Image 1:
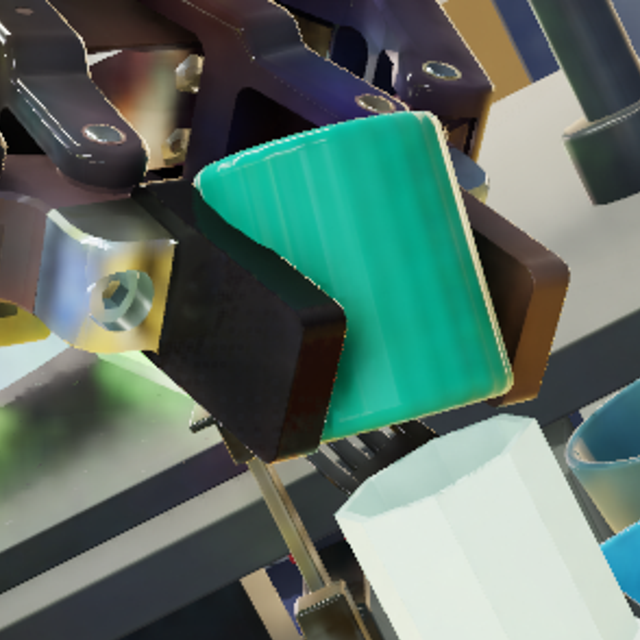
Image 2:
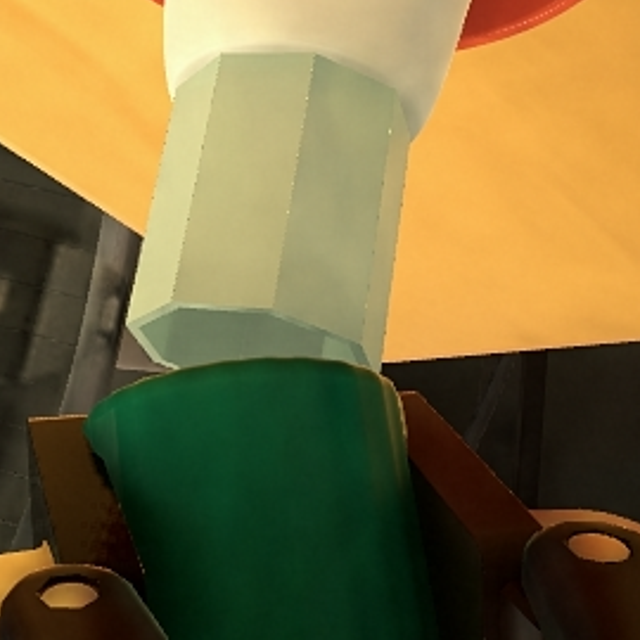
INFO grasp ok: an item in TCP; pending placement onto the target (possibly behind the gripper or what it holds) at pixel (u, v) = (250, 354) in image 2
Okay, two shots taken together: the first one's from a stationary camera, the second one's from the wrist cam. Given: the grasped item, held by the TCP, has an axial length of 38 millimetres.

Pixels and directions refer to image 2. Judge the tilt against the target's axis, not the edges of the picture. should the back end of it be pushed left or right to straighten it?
left

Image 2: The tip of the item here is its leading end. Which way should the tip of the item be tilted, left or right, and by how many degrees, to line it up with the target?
Right, 17 degrees

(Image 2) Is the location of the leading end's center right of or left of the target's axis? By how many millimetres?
Left, 0.5 mm

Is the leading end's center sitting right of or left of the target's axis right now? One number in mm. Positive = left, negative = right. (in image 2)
0.5

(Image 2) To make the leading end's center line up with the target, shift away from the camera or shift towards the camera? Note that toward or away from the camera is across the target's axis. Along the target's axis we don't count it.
Away

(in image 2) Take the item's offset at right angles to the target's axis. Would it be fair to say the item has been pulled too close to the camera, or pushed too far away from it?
pulled

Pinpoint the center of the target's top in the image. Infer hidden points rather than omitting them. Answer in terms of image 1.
(434, 466)

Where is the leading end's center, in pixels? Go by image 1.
(389, 424)

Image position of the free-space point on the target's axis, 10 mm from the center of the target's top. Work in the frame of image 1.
(399, 400)

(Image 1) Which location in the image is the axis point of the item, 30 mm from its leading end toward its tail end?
(330, 203)

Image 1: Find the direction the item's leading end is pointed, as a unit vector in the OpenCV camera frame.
[0.26, 0.97, 0.02]

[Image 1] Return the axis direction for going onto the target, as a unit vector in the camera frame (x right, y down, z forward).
[0.44, 0.87, 0.22]

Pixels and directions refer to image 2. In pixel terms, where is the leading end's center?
(237, 404)

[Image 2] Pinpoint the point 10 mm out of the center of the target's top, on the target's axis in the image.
(236, 438)

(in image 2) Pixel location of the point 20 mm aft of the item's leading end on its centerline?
(263, 591)

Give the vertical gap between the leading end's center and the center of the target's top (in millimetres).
7.3 mm

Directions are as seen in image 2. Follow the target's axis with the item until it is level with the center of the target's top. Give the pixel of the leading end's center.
(248, 343)

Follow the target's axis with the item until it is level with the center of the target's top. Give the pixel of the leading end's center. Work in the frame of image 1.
(414, 472)

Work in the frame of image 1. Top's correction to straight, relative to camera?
11° toward the camera.

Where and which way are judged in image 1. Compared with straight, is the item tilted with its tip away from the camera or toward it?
It's tilted with its tip toward the camera.

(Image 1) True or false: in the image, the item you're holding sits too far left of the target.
True

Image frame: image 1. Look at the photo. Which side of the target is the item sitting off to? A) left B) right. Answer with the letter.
A
